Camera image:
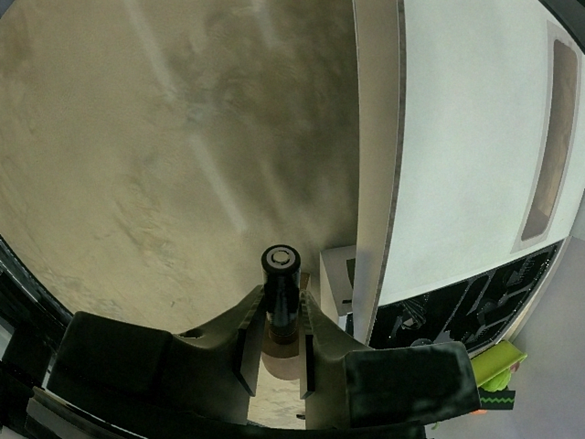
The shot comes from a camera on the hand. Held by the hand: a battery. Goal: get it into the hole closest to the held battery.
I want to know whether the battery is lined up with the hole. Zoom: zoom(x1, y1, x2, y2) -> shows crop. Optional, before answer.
zoom(210, 220, 370, 380)
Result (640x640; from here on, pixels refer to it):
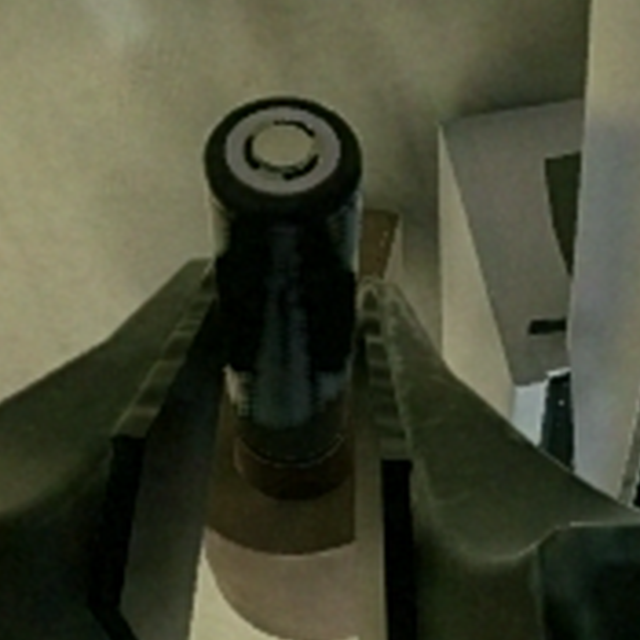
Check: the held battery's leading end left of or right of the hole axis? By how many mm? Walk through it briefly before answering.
Leading end at (290, 419), hole at (297, 445)
Gap along the axis ≈ 8.7 mm
Pushed straight in, it lands at (296, 447)
Its miss has a component of 1.7 px left
Scale that way ≈ 5.95 px/mm
Offset = 1.7 / 5.95 = 0.3 mm
=> Left, 0.3 mm
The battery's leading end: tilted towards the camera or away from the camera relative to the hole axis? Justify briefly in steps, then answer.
If it were straight, the battery would be seen about 33° from end-on
It's seen about 28° from end-on
Its back end leans 33 - 28 = 5° towards the camera, so its leading end points away from the camera
=> Away
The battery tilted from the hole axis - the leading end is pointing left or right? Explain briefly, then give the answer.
Leading end at (290, 419)
50 mm back along its center line: (286, 231)
If it were straight, that would be at (250, 205)
The difference has a component of 30.6 px right
At about 7.92 px/mm, that's 30.6 / 7.92 = 3.9 mm
Its back end leans asin(3.9 / 50) = 4° that way, so its leading end points left
=> Left
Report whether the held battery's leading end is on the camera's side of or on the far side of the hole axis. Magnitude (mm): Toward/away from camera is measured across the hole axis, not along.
Camera's side, 0.3 mm
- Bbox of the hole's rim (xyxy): [234, 393, 361, 500]
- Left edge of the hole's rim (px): (233, 456)
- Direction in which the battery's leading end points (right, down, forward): [-0.02, 0.78, 0.63]
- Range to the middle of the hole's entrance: 18.1 cm
